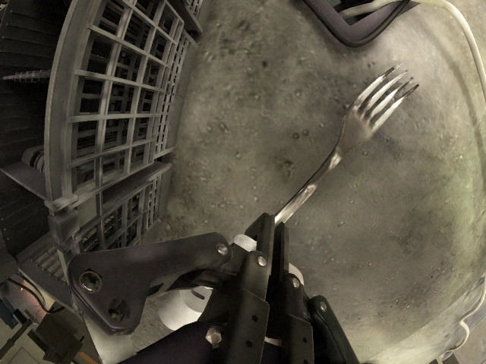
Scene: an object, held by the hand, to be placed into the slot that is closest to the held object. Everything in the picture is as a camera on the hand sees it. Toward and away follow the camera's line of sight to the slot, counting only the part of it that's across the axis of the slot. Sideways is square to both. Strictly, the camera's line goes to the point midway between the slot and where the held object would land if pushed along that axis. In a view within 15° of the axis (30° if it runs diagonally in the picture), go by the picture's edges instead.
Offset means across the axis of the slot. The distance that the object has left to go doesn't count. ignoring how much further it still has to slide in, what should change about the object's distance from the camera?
make it farther
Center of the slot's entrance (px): [197, 295]
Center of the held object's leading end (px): [205, 287]
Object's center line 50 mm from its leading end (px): [245, 250]
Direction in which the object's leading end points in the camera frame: [-0.62, 0.74, 0.28]
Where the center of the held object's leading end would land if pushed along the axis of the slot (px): [195, 297]
